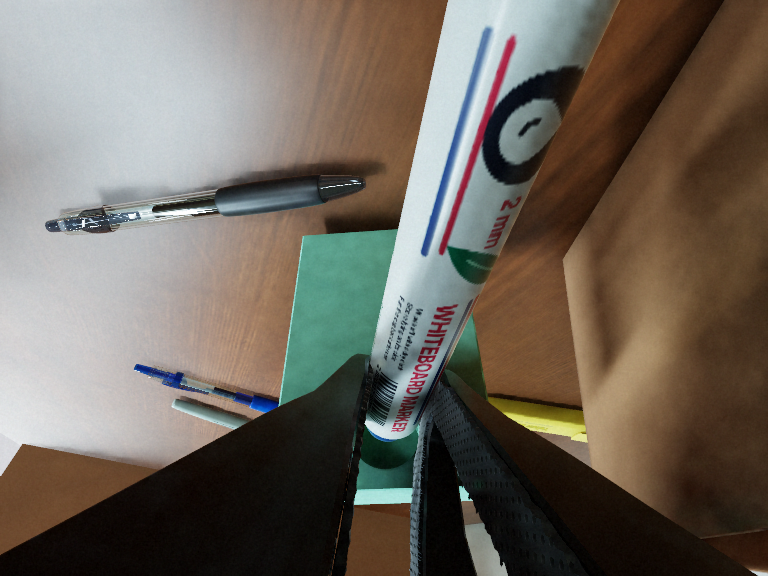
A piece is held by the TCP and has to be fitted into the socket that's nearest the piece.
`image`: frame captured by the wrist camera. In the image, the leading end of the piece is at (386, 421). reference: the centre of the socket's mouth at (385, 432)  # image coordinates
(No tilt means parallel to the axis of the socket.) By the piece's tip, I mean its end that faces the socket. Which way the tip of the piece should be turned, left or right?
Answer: It should be turned to the right.

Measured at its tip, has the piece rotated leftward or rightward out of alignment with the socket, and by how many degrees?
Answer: Leftward, 13°

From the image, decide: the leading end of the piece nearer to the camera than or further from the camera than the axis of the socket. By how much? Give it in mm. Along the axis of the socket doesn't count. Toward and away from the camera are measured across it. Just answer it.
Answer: further, 2 mm

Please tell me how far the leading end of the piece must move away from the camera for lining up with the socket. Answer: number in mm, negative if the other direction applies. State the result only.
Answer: -2

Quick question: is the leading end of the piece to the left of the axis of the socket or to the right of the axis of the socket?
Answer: right

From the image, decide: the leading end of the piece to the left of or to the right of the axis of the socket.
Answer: right

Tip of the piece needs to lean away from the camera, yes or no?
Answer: Yes

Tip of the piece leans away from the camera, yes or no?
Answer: No
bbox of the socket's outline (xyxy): [351, 399, 420, 469]
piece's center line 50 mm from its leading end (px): (424, 310)
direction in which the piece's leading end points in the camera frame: [-0.14, 0.65, 0.74]
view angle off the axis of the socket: 18 degrees
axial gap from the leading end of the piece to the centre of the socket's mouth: 1 mm
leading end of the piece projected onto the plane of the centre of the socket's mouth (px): (386, 423)
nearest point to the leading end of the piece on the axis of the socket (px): (385, 431)
